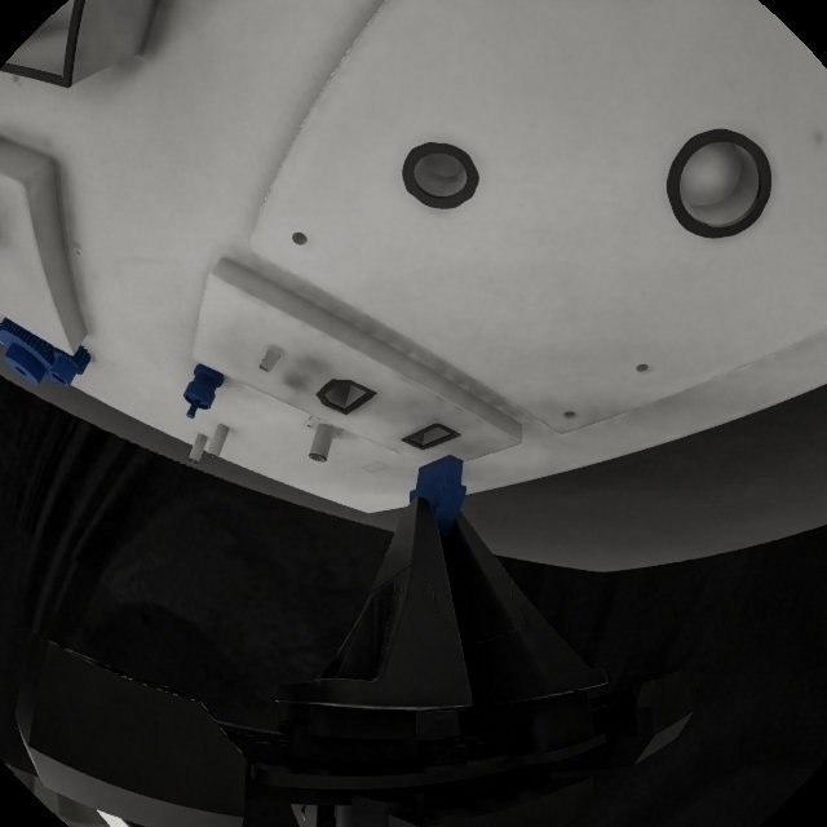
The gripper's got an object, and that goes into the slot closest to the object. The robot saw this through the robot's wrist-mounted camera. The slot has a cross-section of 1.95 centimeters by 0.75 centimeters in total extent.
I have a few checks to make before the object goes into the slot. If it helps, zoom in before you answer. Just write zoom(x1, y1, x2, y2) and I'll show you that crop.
zoom(350, 390, 500, 540)
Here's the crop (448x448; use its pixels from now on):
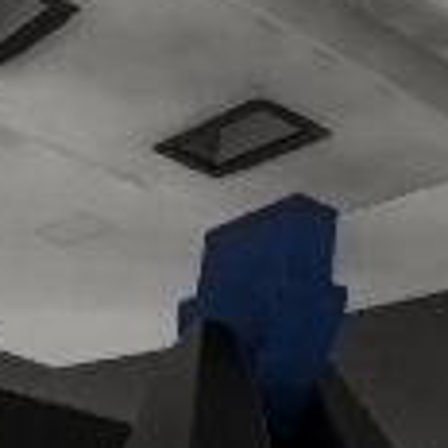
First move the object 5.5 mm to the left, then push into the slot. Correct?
No. Tilt the object's back end 2 degrees further from the camera, pivoting on its leading end. Then make that move, and slide it straight in.
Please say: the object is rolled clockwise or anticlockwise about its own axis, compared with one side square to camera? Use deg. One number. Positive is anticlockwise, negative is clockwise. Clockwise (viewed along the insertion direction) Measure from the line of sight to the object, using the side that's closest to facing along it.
-36
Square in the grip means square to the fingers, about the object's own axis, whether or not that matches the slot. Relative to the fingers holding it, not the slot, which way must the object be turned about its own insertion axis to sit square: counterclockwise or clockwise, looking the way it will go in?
Counterclockwise
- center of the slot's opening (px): (237, 141)
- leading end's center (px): (269, 221)
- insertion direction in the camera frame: [0.17, -0.87, 0.47]
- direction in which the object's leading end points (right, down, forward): [0.15, -0.85, 0.51]
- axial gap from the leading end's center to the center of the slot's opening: 10.0 mm
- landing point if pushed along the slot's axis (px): (280, 148)
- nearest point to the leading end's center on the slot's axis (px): (225, 214)
